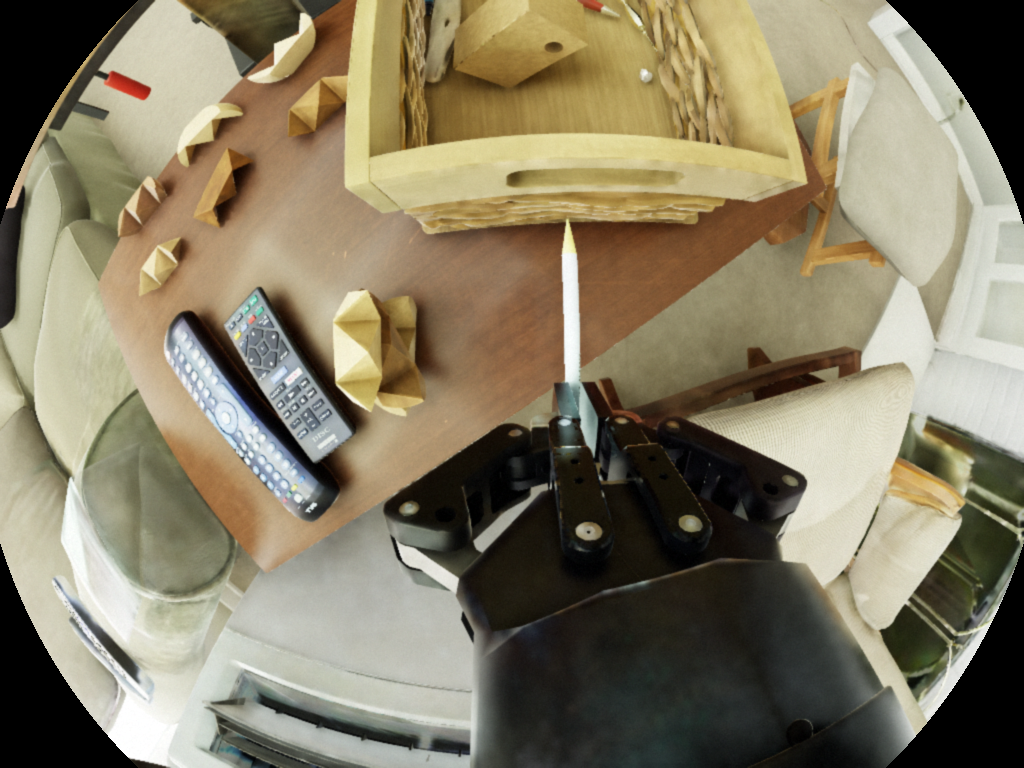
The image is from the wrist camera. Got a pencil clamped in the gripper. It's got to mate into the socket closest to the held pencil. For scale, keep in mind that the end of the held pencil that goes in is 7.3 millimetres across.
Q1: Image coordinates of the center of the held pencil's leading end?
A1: (567, 219)
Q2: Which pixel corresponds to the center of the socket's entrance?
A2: (553, 47)
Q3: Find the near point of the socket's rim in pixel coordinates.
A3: (553, 42)
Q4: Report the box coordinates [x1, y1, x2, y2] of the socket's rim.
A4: [544, 42, 563, 52]
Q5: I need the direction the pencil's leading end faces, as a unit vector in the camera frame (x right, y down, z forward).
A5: [-0.02, -1.00, -0.09]
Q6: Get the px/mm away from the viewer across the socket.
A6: 1.0
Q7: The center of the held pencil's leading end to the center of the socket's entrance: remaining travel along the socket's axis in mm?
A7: 110.7 mm
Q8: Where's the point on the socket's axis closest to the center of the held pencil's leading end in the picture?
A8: (563, 219)
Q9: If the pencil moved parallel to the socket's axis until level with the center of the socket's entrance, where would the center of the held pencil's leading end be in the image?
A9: (557, 47)
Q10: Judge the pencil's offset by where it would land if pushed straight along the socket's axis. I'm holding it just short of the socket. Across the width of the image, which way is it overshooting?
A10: To the right.
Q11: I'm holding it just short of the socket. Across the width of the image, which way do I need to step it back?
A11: To the left.
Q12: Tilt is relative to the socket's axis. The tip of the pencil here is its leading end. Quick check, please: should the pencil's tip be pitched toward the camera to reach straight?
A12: Yes
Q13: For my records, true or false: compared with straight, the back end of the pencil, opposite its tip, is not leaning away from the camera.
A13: True
